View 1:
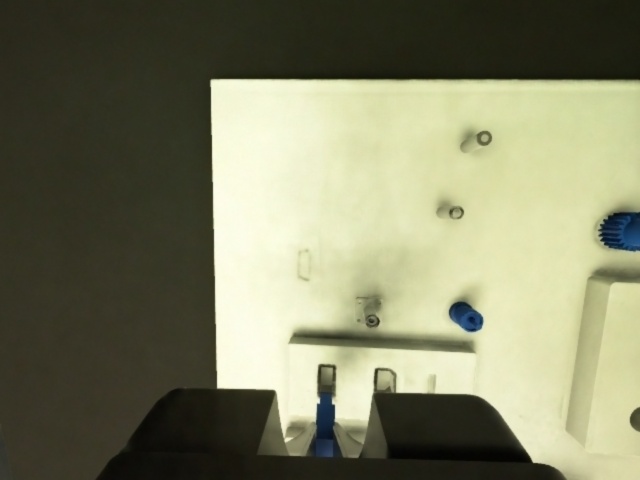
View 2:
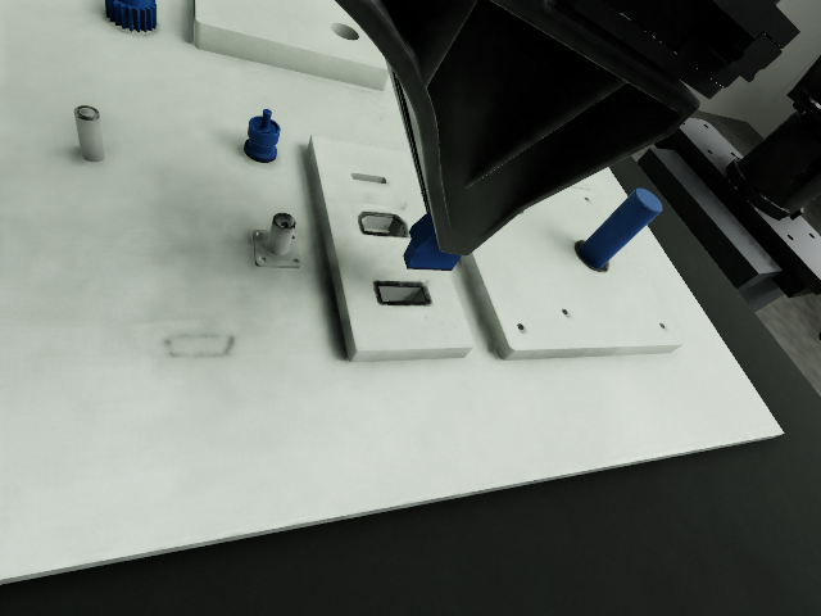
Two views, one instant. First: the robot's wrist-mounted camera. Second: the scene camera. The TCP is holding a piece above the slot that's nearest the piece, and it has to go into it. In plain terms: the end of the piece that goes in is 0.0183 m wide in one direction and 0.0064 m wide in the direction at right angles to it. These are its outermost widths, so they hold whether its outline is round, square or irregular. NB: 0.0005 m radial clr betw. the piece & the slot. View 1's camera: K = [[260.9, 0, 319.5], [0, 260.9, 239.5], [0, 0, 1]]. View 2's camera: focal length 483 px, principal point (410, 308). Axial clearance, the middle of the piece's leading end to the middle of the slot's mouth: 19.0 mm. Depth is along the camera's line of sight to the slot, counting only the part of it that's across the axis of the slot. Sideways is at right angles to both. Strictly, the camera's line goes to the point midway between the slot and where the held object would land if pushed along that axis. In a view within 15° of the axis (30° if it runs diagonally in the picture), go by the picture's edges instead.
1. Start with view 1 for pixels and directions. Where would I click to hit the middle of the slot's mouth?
(326, 381)
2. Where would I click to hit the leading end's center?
(325, 407)
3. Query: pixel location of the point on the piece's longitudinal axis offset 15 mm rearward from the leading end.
(324, 428)
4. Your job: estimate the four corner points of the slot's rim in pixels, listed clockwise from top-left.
(320, 367), (333, 367), (332, 395), (320, 395)
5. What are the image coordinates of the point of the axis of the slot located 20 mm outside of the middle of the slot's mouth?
(325, 404)
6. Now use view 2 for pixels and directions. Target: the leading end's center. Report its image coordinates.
(427, 263)
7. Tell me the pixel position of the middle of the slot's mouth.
(403, 293)
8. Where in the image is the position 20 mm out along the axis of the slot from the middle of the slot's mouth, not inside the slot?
(422, 261)
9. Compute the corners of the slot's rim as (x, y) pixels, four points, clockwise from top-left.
(378, 284), (422, 286), (427, 301), (382, 301)
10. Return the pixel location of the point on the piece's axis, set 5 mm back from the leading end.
(432, 254)
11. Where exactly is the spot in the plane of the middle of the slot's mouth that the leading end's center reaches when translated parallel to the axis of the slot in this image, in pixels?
(408, 293)
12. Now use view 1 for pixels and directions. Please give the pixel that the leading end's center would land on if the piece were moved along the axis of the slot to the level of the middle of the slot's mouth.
(326, 385)
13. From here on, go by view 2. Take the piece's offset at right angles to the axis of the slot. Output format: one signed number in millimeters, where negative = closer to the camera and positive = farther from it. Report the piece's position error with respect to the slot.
1.5
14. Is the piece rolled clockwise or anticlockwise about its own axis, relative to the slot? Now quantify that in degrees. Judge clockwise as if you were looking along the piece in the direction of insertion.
1° clockwise
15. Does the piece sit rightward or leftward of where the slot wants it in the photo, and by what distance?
Rightward, 1.9 mm
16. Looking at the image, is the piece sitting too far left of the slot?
No
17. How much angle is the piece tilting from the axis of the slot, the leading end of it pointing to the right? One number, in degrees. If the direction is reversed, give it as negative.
2
